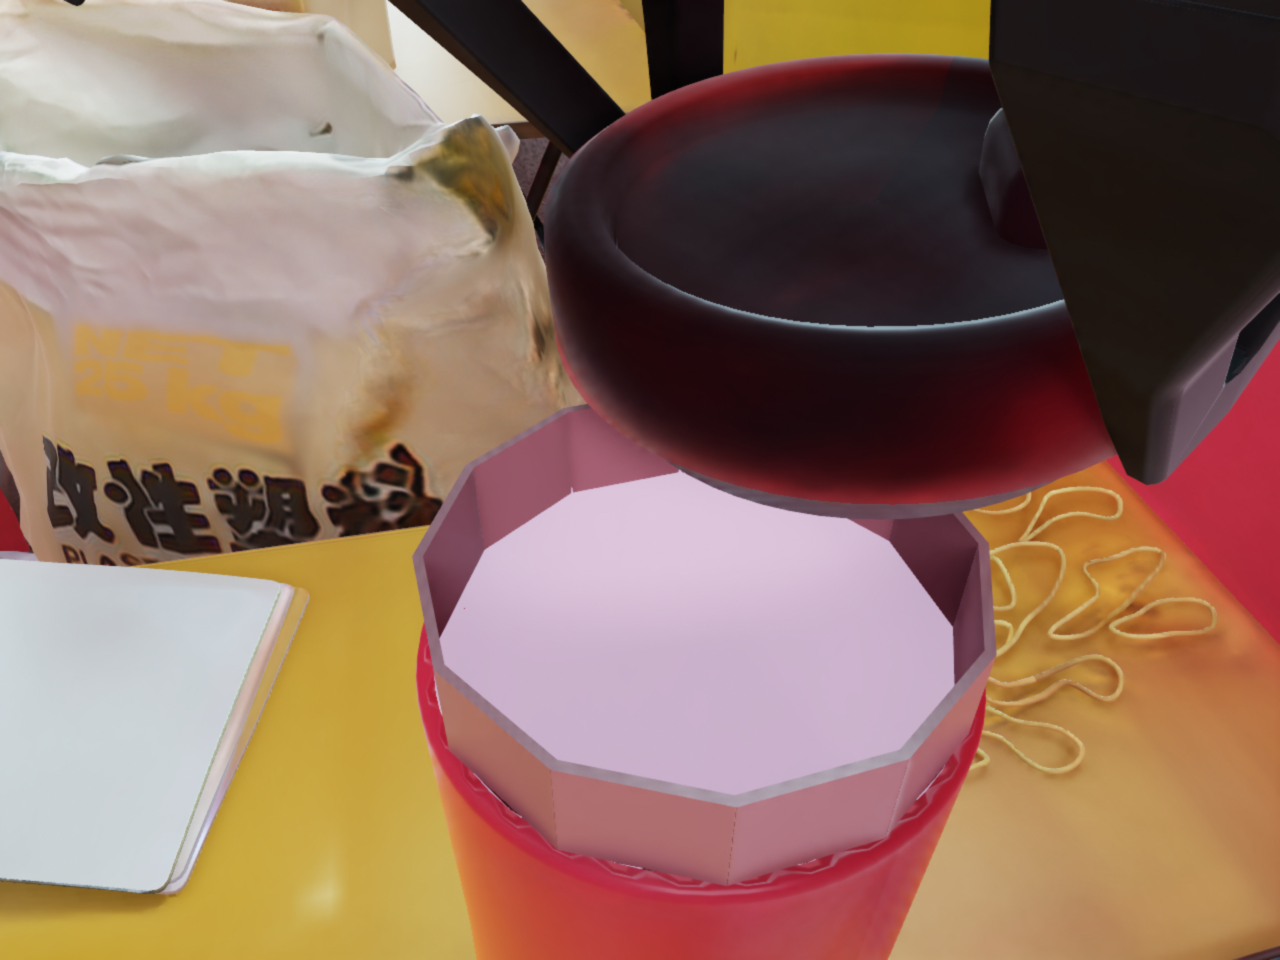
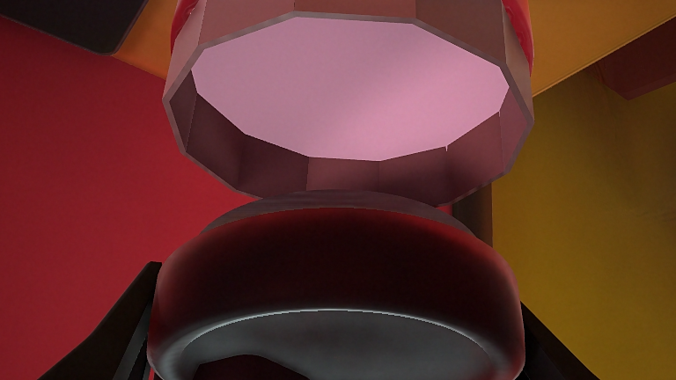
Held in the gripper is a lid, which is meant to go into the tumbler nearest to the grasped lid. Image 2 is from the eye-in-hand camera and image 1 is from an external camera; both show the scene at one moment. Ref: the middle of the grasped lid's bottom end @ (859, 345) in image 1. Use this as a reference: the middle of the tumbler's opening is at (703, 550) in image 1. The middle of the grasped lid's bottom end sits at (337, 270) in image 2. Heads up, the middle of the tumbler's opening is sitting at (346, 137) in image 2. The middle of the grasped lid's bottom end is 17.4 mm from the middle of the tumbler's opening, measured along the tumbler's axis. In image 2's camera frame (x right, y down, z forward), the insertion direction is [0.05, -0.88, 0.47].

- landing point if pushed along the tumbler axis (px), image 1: (843, 443)
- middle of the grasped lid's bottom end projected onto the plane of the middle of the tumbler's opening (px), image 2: (340, 207)
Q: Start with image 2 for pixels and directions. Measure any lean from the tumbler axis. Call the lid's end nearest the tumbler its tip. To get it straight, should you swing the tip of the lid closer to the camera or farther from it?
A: closer
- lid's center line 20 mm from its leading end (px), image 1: (870, 217)
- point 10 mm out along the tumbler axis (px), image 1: (706, 493)
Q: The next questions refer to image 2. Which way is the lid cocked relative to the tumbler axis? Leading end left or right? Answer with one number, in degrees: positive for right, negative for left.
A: -1
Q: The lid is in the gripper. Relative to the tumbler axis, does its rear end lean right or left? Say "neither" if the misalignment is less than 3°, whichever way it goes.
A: neither
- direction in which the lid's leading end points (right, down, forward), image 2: [0.02, -0.83, 0.56]
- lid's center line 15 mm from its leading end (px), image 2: (335, 327)
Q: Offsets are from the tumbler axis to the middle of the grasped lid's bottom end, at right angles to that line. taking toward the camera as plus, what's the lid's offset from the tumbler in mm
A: -33.3 mm
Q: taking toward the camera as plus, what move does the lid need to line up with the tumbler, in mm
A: +33.3 mm
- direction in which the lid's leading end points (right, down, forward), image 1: [0.08, 0.74, 0.67]
